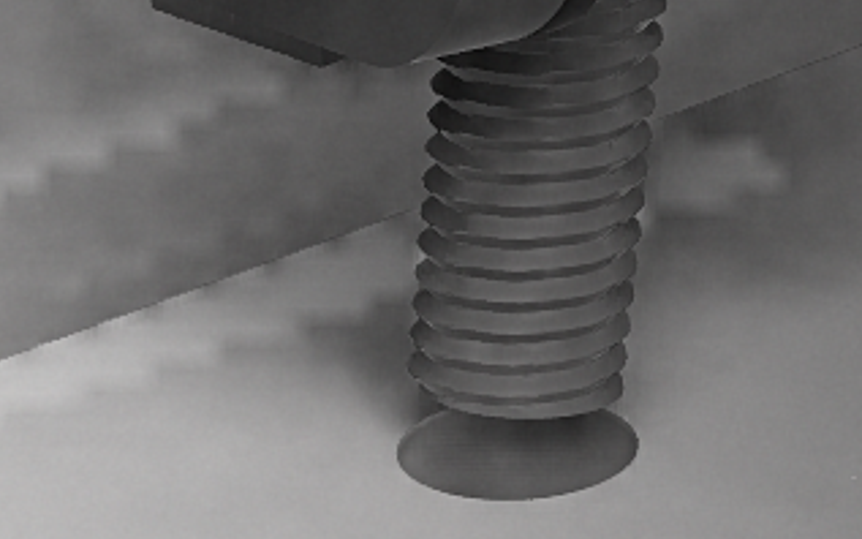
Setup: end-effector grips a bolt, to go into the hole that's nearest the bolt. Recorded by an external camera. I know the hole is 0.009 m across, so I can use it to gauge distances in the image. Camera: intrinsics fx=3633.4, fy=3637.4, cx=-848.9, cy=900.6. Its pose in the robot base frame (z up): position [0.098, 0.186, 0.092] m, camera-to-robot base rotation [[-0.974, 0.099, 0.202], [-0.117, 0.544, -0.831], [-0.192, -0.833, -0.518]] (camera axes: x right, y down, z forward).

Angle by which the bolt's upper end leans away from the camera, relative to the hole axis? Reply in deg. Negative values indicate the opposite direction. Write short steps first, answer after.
If it were straight, the bolt would be seen about 64° from end-on
It's seen about 69° from end-on
Its upper end leans 69 - 64 = 5° away from the camera, so its lower end points towards the camera
Answer: +5
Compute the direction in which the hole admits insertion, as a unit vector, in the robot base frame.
[0.00, 0.00, -1.00]
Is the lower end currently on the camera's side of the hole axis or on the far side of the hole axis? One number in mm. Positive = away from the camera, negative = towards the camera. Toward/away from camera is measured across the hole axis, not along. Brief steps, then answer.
Lower end at (513, 383), hole at (516, 444)
Gap along the axis ≈ 2.5 mm
Pushed straight in, it lands at (513, 440)
Its miss has a component of 4.9 px away from the camera
Scale that way ≈ 11.18 px/mm
Offset = 4.9 / 11.18 = 0.4 mm
Answer: +0.4
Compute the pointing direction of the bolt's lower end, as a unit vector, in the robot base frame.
[0.10, 0.07, -0.99]
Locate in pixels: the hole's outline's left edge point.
(398, 449)
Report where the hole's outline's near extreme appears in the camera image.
(516, 496)
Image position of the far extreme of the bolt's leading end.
(512, 346)
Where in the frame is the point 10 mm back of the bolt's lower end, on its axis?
(536, 141)
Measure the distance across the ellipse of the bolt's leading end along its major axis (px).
217
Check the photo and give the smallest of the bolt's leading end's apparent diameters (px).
73
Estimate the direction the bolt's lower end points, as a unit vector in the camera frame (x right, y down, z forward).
[0.09, 0.88, 0.47]
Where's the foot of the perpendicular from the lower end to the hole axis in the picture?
(516, 387)
